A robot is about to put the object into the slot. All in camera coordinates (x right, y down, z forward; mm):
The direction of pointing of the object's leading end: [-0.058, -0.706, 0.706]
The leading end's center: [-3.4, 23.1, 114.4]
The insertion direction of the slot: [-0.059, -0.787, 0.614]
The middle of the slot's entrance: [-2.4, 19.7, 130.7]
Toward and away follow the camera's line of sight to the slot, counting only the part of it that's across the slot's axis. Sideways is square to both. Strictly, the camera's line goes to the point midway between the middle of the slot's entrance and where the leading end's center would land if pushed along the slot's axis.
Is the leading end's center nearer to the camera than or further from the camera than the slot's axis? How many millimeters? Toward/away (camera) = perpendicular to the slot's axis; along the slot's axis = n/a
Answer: 10.8 mm nearer
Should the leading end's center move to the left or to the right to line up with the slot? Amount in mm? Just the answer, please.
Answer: 1.7 mm right
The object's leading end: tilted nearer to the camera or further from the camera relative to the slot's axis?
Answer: Further
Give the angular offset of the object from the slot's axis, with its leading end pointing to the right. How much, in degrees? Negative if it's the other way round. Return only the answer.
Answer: 0
